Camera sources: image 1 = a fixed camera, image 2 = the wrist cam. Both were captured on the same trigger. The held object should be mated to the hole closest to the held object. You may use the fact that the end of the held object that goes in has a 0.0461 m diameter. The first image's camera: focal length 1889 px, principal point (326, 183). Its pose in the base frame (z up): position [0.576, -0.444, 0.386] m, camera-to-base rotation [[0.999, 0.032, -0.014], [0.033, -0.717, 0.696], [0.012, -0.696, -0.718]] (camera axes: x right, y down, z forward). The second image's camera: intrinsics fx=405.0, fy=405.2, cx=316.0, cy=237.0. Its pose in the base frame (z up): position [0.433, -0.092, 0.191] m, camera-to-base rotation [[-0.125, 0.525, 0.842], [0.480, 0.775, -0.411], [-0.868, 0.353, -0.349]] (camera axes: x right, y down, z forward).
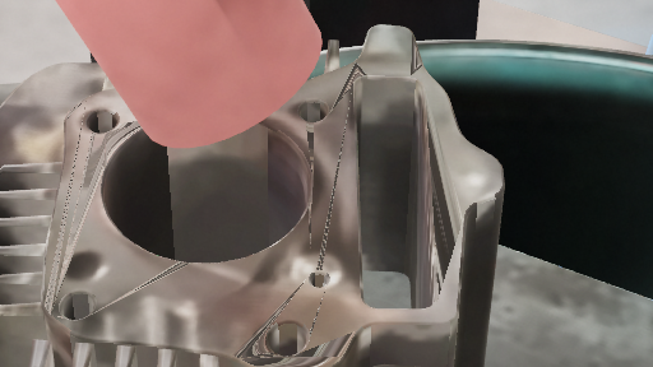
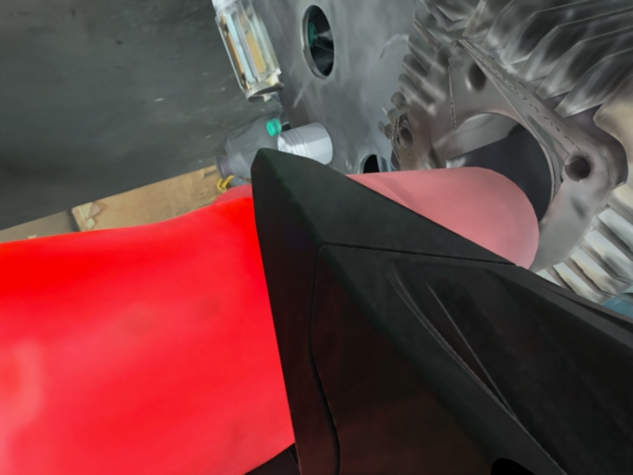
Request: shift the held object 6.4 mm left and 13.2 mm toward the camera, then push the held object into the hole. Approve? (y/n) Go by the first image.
No. Swing the held object's rear end 26 degrees right and 9 degrees toward the camera, pivoting on its leading end. Then make that move, and guide it straight in.
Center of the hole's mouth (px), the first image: (207, 184)
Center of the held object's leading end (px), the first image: (230, 78)
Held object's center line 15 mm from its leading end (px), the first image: (200, 28)
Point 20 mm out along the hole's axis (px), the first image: (204, 122)
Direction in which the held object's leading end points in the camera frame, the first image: [0.43, 0.71, 0.56]
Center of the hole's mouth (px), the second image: (490, 177)
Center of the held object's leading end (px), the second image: (467, 232)
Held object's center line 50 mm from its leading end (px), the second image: (392, 260)
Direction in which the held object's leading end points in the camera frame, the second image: [0.67, -0.16, 0.73]
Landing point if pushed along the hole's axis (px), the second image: (508, 212)
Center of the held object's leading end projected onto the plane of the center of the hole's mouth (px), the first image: (233, 143)
